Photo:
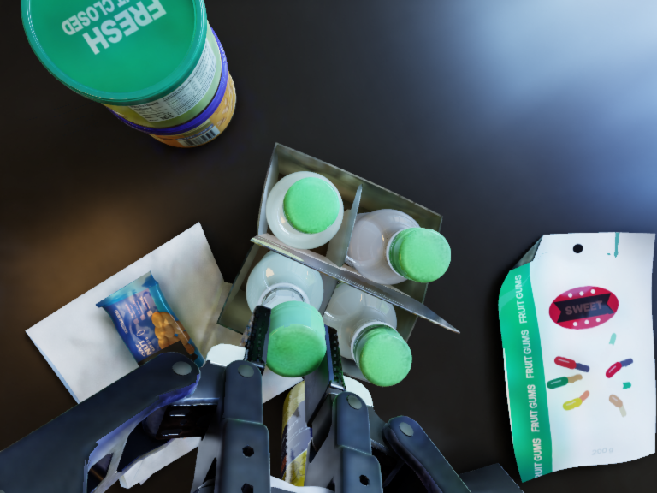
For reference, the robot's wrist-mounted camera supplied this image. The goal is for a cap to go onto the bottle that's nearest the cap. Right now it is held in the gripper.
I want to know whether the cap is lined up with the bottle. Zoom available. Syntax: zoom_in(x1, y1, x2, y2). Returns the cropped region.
zoom_in(240, 280, 350, 390)
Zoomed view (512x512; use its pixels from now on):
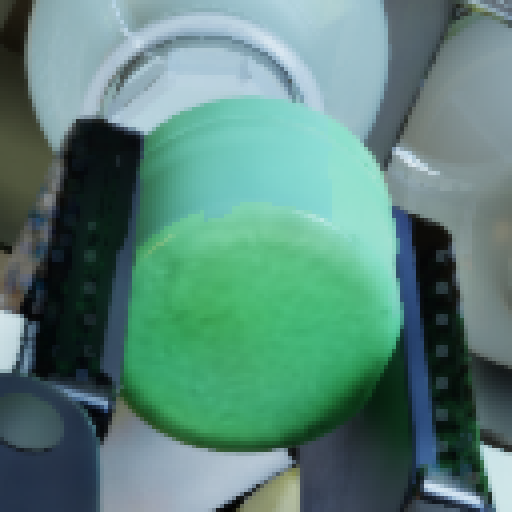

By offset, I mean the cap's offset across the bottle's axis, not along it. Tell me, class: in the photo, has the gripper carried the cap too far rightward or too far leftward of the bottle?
It has carried it too far rightward.

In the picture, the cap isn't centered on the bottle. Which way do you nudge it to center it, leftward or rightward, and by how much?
Leftward, 5 mm

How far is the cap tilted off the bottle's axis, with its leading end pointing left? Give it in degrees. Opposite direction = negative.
0.3

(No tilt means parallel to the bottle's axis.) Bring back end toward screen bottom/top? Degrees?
Toward screen top, 17.5°

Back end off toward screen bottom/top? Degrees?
Toward screen bottom, 17.5°

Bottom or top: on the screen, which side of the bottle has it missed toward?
bottom

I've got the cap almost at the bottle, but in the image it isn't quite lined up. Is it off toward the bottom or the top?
bottom

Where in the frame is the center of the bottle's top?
(199, 174)

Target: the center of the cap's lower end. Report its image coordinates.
(248, 220)

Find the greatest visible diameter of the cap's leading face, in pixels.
287 px

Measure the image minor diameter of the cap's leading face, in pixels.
242 px

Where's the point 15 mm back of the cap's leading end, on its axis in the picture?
(250, 319)

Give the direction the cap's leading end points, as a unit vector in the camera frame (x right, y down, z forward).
[-0.10, -0.35, 0.93]

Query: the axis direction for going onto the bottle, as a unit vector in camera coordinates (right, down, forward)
[-0.10, -0.06, 0.99]

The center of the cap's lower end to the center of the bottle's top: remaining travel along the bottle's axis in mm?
Can't tell exactly when looking along the axis: probably 0 to 17 mm. A side view would help.

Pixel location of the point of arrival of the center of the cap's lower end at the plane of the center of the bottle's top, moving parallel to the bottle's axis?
(246, 188)
